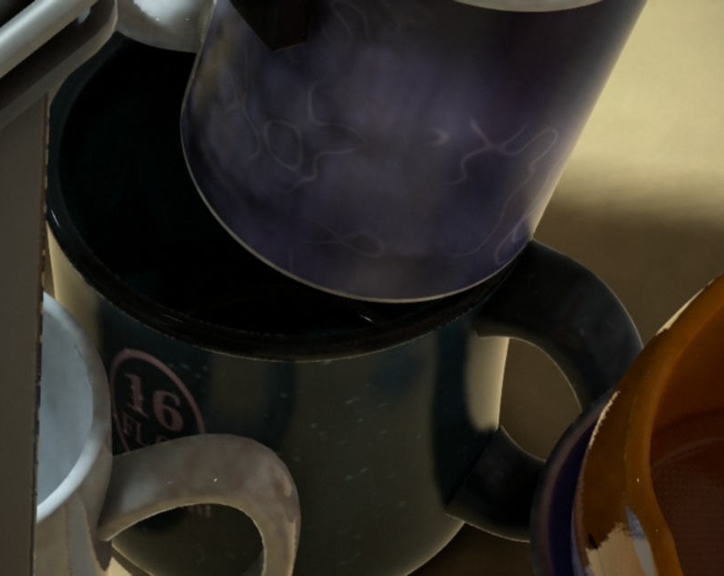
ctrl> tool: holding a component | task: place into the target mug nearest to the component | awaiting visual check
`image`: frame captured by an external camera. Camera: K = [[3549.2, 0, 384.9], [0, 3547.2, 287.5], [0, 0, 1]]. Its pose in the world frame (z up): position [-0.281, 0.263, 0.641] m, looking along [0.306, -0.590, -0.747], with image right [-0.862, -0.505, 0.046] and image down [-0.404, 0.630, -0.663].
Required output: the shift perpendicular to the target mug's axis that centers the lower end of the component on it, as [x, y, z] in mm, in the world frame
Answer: [15.4, 0.9, 0.0]
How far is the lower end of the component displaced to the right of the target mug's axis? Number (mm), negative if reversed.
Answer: 13.9
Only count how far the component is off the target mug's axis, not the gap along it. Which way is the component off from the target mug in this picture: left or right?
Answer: right
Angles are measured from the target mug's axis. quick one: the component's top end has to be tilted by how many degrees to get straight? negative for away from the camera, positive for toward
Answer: -5°
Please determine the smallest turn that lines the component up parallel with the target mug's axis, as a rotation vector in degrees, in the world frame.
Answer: [-1, 12, 0]
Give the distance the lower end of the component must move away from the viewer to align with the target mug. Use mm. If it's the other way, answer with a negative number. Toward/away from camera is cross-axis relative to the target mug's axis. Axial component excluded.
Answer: 6.6
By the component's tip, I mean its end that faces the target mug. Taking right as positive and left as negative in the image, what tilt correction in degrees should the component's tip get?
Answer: 11°
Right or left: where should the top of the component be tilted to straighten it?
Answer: left
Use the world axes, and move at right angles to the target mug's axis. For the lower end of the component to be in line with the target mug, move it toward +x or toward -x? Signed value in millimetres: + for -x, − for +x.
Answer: -15.4
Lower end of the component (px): (364,149)
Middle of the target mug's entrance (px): (294,157)
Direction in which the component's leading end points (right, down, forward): [-0.24, 0.57, 0.78]
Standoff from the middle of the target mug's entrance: 10.2 mm
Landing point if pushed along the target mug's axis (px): (362,184)
